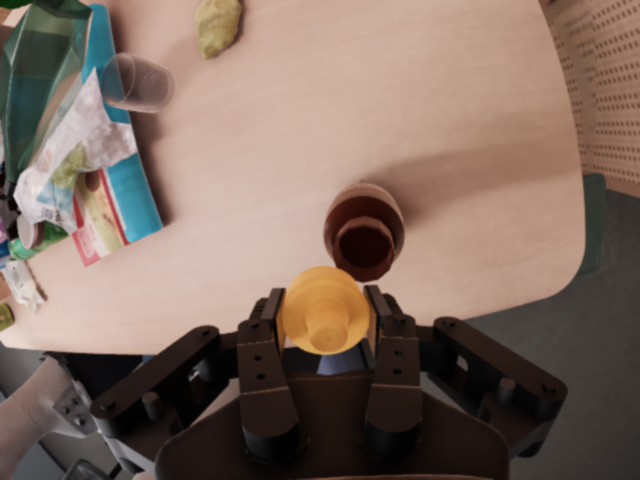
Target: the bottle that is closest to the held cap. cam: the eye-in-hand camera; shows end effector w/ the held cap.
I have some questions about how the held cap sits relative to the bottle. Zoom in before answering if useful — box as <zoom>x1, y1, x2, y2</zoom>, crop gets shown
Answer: <zoom>210, 180, 430, 400</zoom>
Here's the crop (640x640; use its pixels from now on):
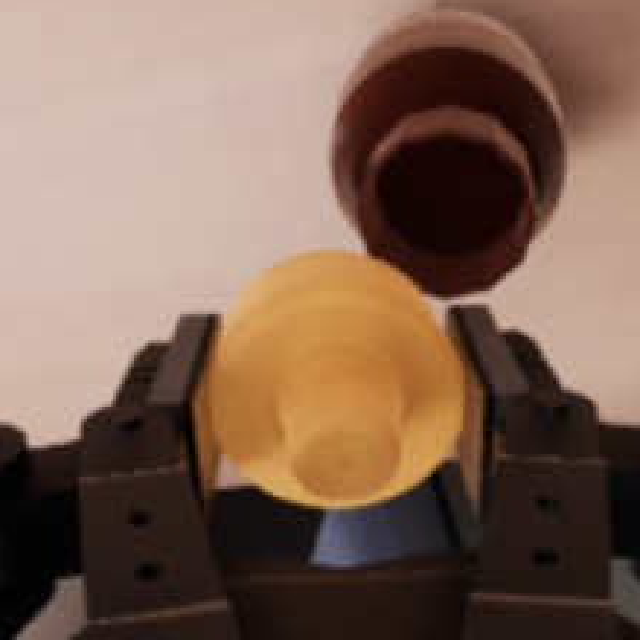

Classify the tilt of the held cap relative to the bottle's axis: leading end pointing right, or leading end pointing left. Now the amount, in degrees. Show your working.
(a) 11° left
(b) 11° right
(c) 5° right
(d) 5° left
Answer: Leading end at (330, 347)
30 mm back along its center line: (333, 443)
If it were straight, that would be at (295, 440)
The difference has a component of 37.7 px right
At about 6.79 px/mm, that's 37.7 / 6.79 = 5.6 mm
Its rear end leans asin(5.6 / 30) = 11° that way, so its leading end points left
=> a

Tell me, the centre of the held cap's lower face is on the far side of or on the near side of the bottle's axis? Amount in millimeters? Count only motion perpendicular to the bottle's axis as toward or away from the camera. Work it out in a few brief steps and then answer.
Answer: Leading end at (330, 347), bottle at (446, 215)
Gap along the axis ≈ 25.2 mm
Pushed straight on, it lands at (351, 289)
Its miss has a component of 96.2 px to the far side
Scale that way ≈ 4.69 px/mm
Offset = 96.2 / 4.69 = 20.5 mm
=> far side, 20.5 mm

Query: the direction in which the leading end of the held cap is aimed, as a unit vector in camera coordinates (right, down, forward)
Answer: [-0.01, -0.30, 0.95]
